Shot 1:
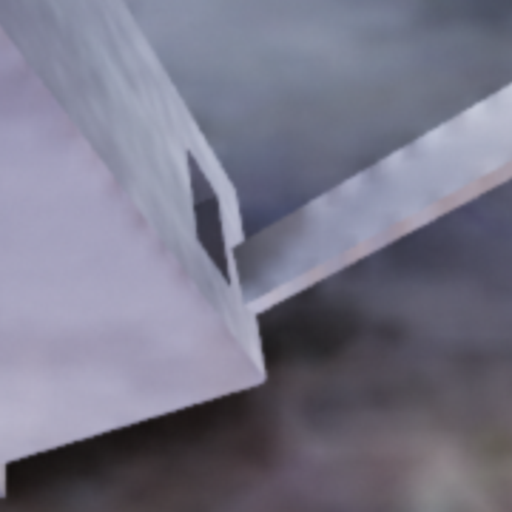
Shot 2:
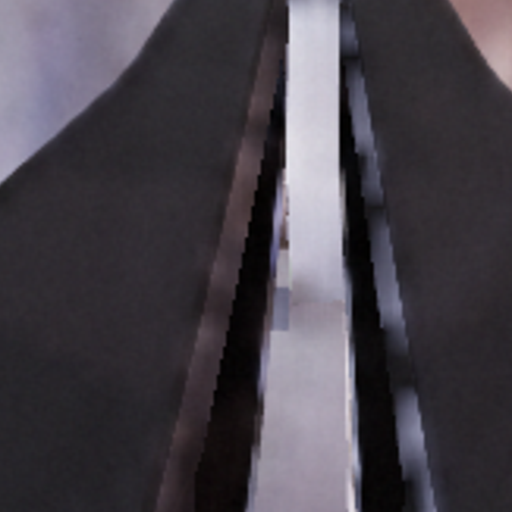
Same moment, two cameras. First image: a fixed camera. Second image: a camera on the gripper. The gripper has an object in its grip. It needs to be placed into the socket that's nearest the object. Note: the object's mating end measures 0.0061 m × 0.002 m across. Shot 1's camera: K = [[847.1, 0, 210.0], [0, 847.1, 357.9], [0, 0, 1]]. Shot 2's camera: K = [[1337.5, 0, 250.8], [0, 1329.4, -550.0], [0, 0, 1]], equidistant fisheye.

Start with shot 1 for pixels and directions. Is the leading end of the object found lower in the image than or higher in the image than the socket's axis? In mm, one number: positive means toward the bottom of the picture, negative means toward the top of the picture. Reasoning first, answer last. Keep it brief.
Leading end at (244, 280), socket at (208, 216)
Gap along the axis ≈ 2.6 mm
Pushed straight in, it lands at (216, 290)
Its miss has a component of 72.6 px toward the bottom of the picture
Scale that way ≈ 11.23 px/mm
Offset = 72.6 / 11.23 = 6.5 mm
Answer: +6.5
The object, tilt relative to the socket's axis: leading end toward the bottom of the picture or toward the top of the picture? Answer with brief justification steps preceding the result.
Leading end at (244, 280)
10 mm back along its center line: (345, 225)
If it were straight, that would be at (356, 241)
The difference has a component of 19.4 px toward the top of the picture
At about 12.35 px/mm, that's 19.4 / 12.35 = 1.6 mm
Its tail end leans asin(1.6 / 10) = 9° that way, so its leading end points toward the bottom of the picture
Answer: down
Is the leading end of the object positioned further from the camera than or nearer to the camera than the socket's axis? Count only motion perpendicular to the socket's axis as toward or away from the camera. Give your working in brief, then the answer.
Shot 1: leading end at (244, 280), socket at (208, 216)
Shot 2: leading end at (318, 295), socket at (235, 307)
Let g be the gap along the axis, d the offset away from shot 1's camera, and s the offset downward in shot 1
s ≈ 6.5 mm
In shot 1 it looks 1.0 mm out along the axis: 0.97 g + 0.23 d - 0.01 s = 1.0
In shot 2 it looks 9.1 mm across the axis (right is positive): -0.61 d + 0.79 s = 9.1
Solving: g = 2.6 mm, d = -6.5 mm
Answer: nearer
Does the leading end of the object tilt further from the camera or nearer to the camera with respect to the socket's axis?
further
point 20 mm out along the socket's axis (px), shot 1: (419, 136)
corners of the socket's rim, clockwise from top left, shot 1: (185, 144), (217, 195), (231, 288), (197, 239)
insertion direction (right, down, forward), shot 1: [-0.91, 0.30, 0.28]
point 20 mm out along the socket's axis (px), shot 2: (231, 174)
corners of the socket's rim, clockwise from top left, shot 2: (185, 283), (289, 286), (288, 330), (179, 327)
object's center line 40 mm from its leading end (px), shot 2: (321, 58)
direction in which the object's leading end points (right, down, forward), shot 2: [0.03, 0.94, 0.34]
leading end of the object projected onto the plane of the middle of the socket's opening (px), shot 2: (318, 311)
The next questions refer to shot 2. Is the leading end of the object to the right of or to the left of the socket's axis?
right
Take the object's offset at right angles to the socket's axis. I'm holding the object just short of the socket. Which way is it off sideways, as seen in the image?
Right.
